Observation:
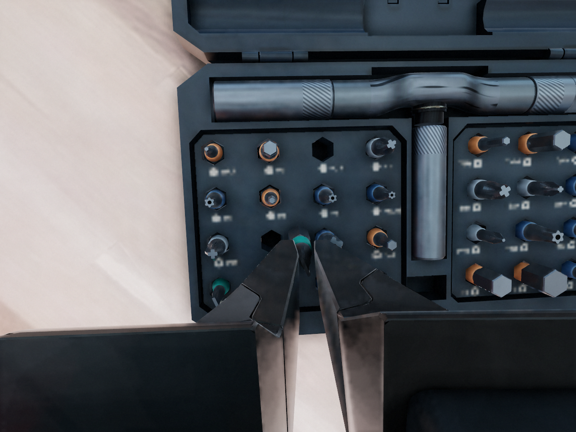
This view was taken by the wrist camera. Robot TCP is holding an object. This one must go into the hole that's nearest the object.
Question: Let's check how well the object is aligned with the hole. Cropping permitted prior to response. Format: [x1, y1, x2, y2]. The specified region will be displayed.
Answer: [230, 160, 360, 290]
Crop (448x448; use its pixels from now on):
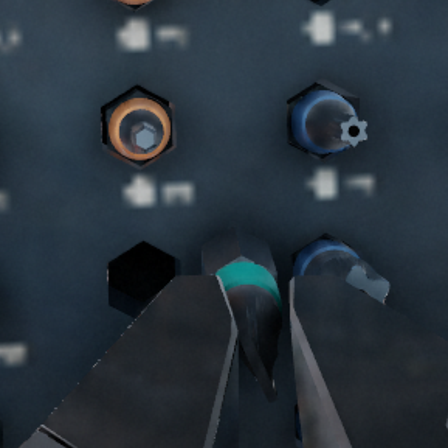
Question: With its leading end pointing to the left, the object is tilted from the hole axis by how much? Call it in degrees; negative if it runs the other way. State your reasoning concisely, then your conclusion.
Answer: Leading end at [234, 260]
20 mm back along its center line: [252, 340]
If it were straight, that would be at [259, 299]
The difference has a component of 6.7 px to the left
At about 12.31 px/mm, that's 6.7 / 12.31 = 0.5 mm
Its tail end leans asin(0.5 / 20) = 1° that way, so its leading end points to the right
So: -1
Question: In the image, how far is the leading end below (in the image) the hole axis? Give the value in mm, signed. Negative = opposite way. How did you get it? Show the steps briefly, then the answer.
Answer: Leading end at [234, 260], hole at [144, 282]
Gap along the axis ≈ 1.6 mm
Pushed straight in, it lands at [232, 258]
Its miss has a component of 23.3 px toward the top of the picture
Scale that way ≈ 10.19 px/mm
Offset = 23.3 / 10.19 = 2.3 mm
So: -2.3
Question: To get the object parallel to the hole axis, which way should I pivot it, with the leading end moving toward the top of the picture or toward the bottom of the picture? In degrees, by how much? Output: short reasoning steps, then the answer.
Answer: Leading end at [234, 260]
20 mm back along its center line: [252, 340]
If it were straight, that would be at [259, 299]
The difference has a component of 41.4 px toward the bottom of the picture
At about 12.23 px/mm, that's 41.4 / 12.23 = 3.4 mm
Its tail end leans asin(3.4 / 20) = 10° that way, so its leading end points toward the top of the picture
So: Down, 10 deg
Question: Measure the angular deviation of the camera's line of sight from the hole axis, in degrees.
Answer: 10 deg
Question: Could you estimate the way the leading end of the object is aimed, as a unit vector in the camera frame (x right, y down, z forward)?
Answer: [-0.05, -0.27, 0.96]
